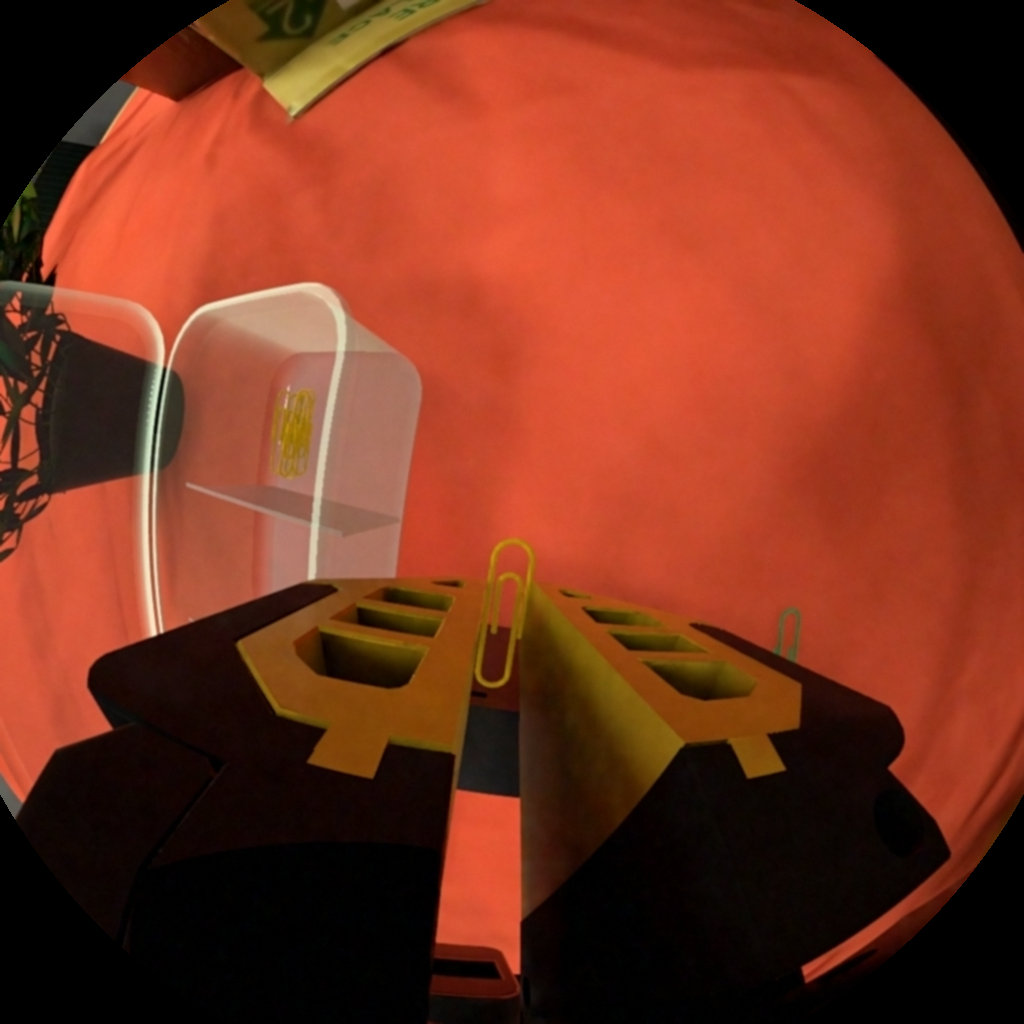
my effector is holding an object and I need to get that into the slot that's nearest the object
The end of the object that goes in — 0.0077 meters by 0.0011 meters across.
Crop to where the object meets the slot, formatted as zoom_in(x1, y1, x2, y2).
zoom_in(390, 530, 600, 740)
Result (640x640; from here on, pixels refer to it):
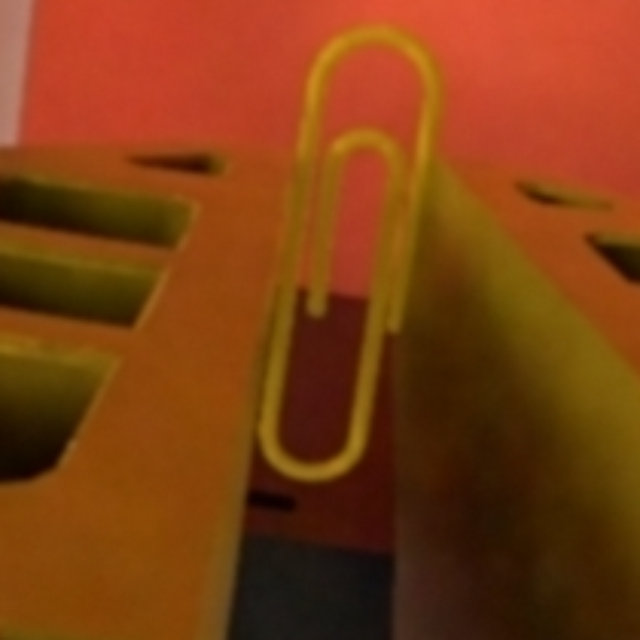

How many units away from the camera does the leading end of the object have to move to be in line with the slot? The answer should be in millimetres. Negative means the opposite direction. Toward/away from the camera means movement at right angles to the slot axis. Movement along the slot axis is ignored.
0

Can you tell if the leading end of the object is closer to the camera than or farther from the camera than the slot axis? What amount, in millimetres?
0 mm

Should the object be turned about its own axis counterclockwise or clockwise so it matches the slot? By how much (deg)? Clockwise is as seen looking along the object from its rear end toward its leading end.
clockwise, 3°

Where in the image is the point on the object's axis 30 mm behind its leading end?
(361, 96)

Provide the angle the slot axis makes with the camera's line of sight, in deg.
57°

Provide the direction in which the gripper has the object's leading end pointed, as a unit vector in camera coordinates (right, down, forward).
[-0.14, 0.98, 0.14]

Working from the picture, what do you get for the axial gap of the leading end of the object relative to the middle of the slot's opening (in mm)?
3 mm

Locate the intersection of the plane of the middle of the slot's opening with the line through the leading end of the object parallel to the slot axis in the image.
(301, 507)

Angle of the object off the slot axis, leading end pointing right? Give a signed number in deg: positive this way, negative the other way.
1

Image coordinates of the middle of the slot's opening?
(239, 495)

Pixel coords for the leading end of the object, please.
(306, 478)

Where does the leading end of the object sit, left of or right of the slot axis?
right

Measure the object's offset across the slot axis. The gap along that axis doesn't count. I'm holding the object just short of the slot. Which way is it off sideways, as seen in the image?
Right.

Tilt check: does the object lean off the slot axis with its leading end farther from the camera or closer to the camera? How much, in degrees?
farther, 1°
